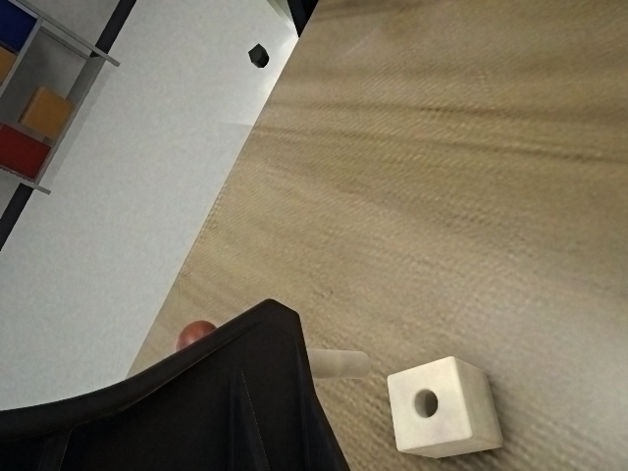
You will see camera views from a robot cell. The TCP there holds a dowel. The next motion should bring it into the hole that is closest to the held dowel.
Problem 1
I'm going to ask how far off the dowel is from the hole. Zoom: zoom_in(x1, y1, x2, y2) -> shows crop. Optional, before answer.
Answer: zoom_in(280, 271, 480, 471)
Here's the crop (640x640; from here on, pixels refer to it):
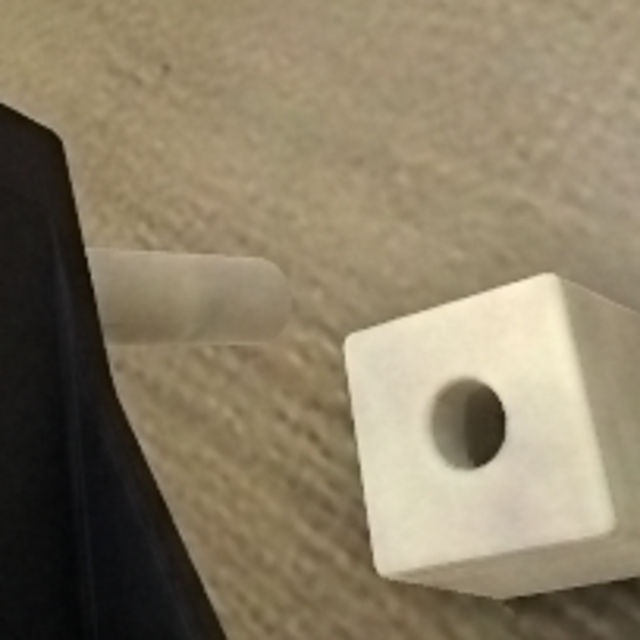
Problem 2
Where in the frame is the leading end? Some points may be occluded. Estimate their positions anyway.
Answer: (258, 301)
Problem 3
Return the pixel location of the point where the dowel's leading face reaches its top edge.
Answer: (266, 259)
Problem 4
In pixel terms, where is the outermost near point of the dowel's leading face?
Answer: (292, 311)
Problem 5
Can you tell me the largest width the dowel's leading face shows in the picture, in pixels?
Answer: 87 px
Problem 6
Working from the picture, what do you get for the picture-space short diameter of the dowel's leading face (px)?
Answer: 69 px
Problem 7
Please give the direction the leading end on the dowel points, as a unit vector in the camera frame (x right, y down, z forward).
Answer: [0.65, 0.20, 0.73]
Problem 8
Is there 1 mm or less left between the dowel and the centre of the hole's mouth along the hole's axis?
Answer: no
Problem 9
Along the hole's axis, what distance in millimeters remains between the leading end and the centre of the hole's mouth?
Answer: 33.2 mm
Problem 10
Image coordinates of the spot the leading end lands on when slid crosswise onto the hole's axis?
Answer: (296, 369)
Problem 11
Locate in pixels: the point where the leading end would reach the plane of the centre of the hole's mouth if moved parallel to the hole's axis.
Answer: (424, 360)
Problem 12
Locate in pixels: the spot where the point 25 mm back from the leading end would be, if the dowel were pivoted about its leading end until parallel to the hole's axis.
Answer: (102, 245)
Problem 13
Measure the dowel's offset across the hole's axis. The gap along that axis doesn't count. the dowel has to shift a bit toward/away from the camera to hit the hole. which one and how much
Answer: toward, 7.2 mm
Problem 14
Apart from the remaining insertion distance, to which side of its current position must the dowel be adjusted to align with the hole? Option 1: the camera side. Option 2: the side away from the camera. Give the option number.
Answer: 1
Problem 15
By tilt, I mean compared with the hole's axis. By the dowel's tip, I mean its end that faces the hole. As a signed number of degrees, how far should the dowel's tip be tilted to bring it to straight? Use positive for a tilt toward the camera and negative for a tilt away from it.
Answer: +4°
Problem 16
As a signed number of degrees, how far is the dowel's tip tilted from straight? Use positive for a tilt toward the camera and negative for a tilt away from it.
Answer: -4°
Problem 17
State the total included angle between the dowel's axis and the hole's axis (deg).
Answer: 11°
